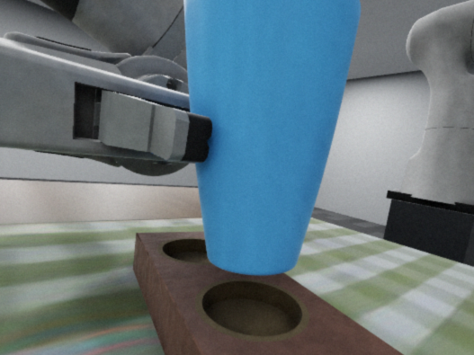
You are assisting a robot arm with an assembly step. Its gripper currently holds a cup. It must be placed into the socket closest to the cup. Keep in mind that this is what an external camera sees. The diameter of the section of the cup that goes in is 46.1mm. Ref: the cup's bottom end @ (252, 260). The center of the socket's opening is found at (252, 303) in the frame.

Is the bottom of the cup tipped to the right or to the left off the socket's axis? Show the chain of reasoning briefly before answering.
Bottom at (252, 260)
50 mm back along its center line: (260, 155)
If it were straight, that would be at (267, 156)
The difference has a component of 7.1 px to the left
At about 2.17 px/mm, that's 7.1 / 2.17 = 3.3 mm
Its top leans asin(3.3 / 50) = 4° that way, so its bottom points to the right
Answer: Right

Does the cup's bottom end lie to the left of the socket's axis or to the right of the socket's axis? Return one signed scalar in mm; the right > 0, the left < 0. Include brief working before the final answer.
Bottom at (252, 260), socket at (252, 303)
Gap along the axis ≈ 19.3 mm
Pushed straight in, it lands at (246, 297)
Its miss has a component of 6.7 px to the left
Scale that way ≈ 2.08 px/mm
Offset = 6.7 / 2.08 = 3.2 mm
Answer: -3.2

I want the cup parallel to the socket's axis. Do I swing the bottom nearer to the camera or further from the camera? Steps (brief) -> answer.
If it were straight, the cup would be seen about 69° from end-on
It's seen about 72° from end-on
Its top leans 72 - 69 = 3° further from the camera, so its bottom points nearer to the camera
Answer: Further

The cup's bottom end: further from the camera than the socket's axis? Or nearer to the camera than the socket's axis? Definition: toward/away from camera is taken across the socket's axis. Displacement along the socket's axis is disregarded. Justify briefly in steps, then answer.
Bottom at (252, 260), socket at (252, 303)
Gap along the axis ≈ 19.3 mm
Pushed straight in, it lands at (246, 297)
Its miss has a component of 5.3 px further from the camera
Scale that way ≈ 1.06 px/mm
Offset = 5.3 / 1.06 = 5.0 mm
Answer: Further
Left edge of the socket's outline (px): (203, 296)
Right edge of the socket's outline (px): (301, 311)
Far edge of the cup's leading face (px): (254, 248)
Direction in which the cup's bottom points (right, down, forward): [-0.08, 0.99, 0.08]
